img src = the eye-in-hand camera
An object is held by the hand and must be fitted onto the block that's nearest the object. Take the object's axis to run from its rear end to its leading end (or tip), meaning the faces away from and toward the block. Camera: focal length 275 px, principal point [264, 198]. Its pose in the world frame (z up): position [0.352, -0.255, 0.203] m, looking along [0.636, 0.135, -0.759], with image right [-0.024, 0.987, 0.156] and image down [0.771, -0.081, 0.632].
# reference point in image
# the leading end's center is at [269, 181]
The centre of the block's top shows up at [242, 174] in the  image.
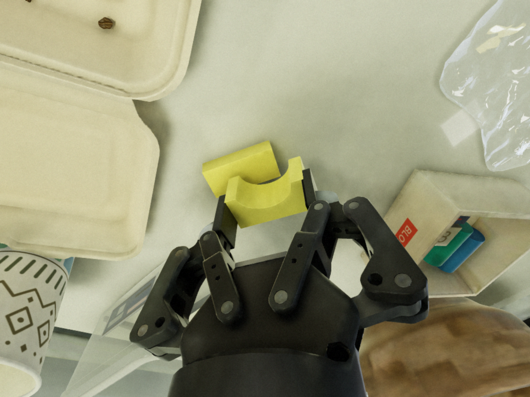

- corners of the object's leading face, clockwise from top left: [228, 178], [299, 155], [310, 184], [243, 204]
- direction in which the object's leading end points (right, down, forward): [0.02, -0.64, 0.77]
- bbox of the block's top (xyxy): [201, 148, 281, 198]
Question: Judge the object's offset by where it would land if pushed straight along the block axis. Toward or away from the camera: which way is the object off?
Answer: Away from the camera
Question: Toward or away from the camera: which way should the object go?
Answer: Toward the camera
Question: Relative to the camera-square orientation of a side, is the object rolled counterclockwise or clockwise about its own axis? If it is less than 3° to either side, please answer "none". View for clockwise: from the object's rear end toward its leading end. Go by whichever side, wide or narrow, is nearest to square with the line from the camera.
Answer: counterclockwise
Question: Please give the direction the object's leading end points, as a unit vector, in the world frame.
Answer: [-0.01, 0.17, -0.99]
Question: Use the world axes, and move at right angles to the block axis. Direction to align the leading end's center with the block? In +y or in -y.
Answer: -y
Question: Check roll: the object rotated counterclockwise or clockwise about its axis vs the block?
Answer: counterclockwise
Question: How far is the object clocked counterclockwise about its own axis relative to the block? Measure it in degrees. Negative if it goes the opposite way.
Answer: 5
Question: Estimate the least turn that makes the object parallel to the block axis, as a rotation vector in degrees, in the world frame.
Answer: [-10, 0, 0]
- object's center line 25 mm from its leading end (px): [269, 201]
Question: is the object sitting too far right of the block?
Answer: yes
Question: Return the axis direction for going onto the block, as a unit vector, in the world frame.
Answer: [0.00, 0.00, -1.00]
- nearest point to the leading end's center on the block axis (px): [244, 183]
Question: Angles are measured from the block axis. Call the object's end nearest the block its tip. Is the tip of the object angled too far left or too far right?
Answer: Too far right
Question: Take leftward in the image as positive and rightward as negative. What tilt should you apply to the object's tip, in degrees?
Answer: 10°
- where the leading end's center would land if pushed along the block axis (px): [267, 172]
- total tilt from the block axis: 10°
